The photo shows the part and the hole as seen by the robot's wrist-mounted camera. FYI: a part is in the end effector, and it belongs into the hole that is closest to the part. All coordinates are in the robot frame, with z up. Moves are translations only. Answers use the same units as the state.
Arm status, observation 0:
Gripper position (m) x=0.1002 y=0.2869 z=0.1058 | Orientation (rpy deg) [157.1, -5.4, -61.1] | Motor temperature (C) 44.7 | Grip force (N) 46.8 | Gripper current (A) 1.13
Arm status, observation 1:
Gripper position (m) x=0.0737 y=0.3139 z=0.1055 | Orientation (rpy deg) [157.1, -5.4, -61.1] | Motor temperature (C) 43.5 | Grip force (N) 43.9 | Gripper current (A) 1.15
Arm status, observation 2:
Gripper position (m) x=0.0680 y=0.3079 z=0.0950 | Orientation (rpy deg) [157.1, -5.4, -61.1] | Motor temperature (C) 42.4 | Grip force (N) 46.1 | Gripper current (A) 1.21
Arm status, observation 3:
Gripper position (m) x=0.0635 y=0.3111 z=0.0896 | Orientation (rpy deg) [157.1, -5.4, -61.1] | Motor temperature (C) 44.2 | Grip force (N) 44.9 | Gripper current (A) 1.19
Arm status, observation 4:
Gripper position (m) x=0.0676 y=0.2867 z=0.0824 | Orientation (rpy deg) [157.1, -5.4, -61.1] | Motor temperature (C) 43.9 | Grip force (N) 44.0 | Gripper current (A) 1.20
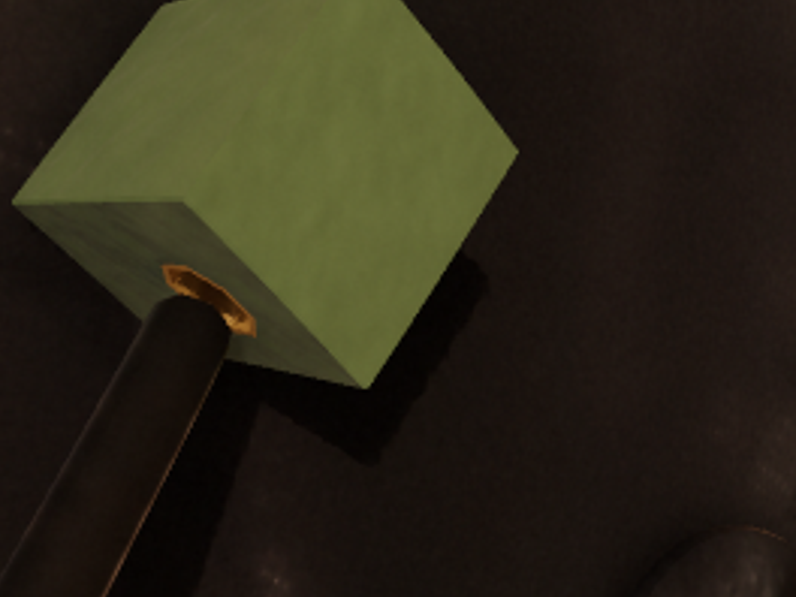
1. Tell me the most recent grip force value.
44.0 N

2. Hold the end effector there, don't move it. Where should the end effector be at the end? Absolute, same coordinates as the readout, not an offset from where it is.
x=0.0676 y=0.2867 z=0.0824

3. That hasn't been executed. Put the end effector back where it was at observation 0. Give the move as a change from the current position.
x=0.0326 y=0.0002 z=0.0234
